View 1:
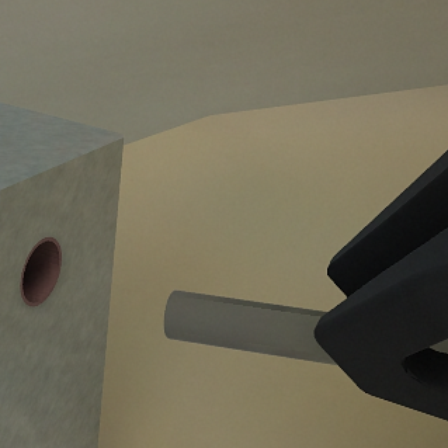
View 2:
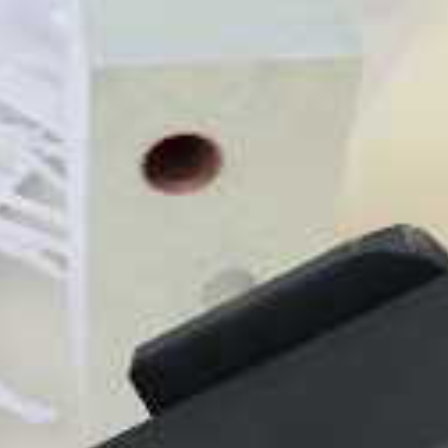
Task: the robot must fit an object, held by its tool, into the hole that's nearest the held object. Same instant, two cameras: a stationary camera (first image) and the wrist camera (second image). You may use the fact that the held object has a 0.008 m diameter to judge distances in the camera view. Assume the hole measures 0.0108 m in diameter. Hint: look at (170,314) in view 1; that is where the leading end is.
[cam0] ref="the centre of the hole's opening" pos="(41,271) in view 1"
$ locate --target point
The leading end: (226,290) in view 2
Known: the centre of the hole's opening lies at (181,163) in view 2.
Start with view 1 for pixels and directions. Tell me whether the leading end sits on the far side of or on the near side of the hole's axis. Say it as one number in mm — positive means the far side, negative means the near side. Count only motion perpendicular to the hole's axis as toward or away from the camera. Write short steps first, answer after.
View 1: leading end at (170,314), hole at (41,271)
View 2: leading end at (226,290), hole at (181,163)
Let g be the gap along the axis, d the offset away from view 1's camera, and s the offset downward in view 1
s ≈ -0.1 mm
In view 1 it looks 21.9 mm out along the axis: 0.86 g + 0.5 d = 21.9
In view 2 it looks 2.6 mm across the axis (right is positive): 0.78 d - 0.63 s = 2.6
Solving: g = 23.6 mm, d = 3.3 mm
So: 3.3
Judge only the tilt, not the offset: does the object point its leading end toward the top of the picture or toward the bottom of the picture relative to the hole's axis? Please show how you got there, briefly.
Leading end at (170,314)
20 mm back along its center line: (293,332)
If it were straight, that would be at (283,351)
The difference has a component of 21.3 px toward the top of the picture
At about 6.45 px/mm, that's 21.3 / 6.45 = 3.3 mm
Its rear end leans asin(3.3 / 20) = 9° that way, so its leading end points toward the bottom of the picture
So: Down
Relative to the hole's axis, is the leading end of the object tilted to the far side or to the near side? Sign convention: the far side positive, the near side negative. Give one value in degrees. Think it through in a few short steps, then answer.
If it were straight, the object would be seen about 65° from end-on
It's seen about 74° from end-on
Its rear end leans 74 - 65 = 9° to the far side, so its leading end points to the near side
So: -9
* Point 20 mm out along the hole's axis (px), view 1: (143,305)
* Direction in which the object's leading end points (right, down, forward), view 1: [-0.91, -0.12, 0.39]
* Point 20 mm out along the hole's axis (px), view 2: (201,265)
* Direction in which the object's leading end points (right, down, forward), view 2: [-0.42, -0.71, 0.57]
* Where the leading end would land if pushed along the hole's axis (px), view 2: (201,170)
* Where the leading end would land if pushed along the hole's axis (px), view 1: (50,274)
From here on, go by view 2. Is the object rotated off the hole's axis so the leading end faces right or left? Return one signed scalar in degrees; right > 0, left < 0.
-13
